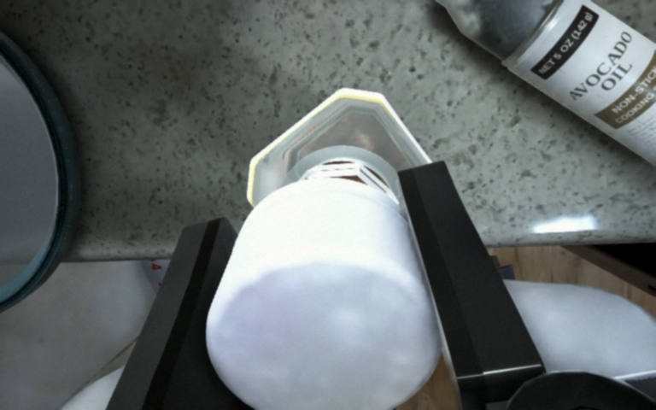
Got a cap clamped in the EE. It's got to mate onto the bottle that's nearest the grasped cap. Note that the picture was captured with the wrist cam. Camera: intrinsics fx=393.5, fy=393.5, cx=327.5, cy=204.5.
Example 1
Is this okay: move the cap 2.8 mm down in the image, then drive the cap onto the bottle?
Not yet. That move goes the wrong way. Swing the cap's rear end 3 degrees left and 14 degrees up in the image, pivoting on its leading end. Move the cap 2.8 mm up in the image. Then push it straight on.
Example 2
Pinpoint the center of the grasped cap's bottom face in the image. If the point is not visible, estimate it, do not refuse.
[328, 259]
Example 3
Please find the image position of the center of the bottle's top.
[336, 231]
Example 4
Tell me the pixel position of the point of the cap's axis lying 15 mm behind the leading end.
[325, 315]
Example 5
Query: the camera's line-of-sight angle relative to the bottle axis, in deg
14
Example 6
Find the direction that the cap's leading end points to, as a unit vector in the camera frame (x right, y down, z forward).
[0.03, -0.40, 0.91]
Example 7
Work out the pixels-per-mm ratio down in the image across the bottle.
4.9
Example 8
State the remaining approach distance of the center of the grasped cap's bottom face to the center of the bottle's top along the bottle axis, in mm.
Hard to tell when looking along the axis: probably 6 to 17 mm. A side view would settle it.
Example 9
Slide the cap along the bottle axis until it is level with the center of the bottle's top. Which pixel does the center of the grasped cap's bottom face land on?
[332, 245]
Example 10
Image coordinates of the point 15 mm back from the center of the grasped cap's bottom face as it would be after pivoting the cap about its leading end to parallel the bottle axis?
[319, 291]
